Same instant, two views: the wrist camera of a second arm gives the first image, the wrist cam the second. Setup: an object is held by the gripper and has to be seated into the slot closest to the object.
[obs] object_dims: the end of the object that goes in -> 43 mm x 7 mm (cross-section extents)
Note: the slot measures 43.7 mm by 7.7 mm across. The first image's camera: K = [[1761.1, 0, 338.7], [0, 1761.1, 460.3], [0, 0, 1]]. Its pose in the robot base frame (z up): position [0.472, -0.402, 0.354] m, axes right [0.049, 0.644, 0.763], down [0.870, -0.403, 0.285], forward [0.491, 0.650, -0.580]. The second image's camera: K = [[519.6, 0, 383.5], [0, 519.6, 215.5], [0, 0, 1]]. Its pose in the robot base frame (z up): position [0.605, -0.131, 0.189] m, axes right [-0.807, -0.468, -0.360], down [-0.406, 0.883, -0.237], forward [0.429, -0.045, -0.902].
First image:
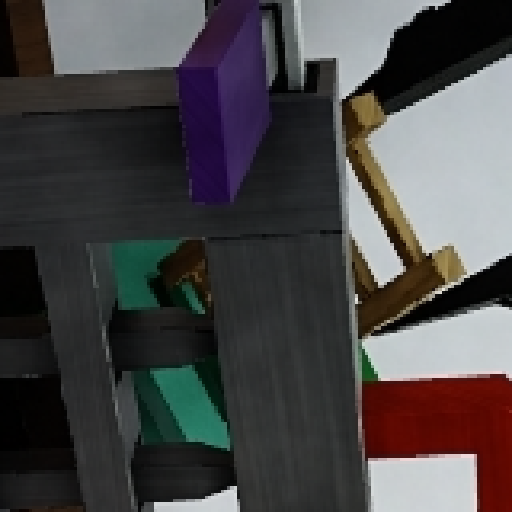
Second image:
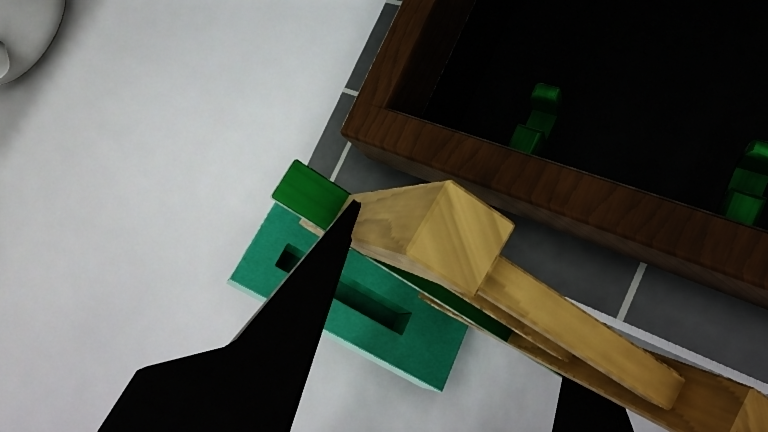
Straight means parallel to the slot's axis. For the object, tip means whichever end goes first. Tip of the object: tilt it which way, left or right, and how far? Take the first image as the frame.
11° to the right
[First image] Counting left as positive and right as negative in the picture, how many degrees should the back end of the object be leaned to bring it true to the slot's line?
11°
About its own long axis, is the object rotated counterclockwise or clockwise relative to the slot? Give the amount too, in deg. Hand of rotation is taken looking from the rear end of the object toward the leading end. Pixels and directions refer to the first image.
1° clockwise
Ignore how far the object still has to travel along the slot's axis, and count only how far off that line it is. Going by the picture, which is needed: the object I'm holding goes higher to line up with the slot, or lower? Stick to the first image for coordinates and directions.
higher
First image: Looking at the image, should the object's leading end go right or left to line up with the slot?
right
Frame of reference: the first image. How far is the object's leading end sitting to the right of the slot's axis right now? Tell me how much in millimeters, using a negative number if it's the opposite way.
-4.5
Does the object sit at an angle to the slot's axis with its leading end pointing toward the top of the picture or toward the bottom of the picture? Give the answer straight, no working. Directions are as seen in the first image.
down
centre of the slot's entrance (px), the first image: [196, 344]
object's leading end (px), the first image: [206, 338]
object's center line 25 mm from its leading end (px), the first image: [255, 301]
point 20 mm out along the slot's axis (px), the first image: [218, 324]
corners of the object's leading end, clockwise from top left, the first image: [155, 265], [177, 257], [257, 410], [235, 419]
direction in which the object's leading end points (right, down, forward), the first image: [-0.53, 0.29, 0.80]
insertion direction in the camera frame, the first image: [-0.35, 0.18, 0.92]
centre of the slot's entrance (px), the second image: [346, 290]
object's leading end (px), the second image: [378, 256]
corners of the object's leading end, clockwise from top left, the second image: [313, 199], [451, 286], [438, 309], [298, 223]
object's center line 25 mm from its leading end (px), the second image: [406, 266]
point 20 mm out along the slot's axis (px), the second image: [367, 284]
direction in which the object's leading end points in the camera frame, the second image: [-0.25, -0.01, 0.97]
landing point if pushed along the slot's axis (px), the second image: [349, 267]
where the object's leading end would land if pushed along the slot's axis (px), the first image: [179, 361]
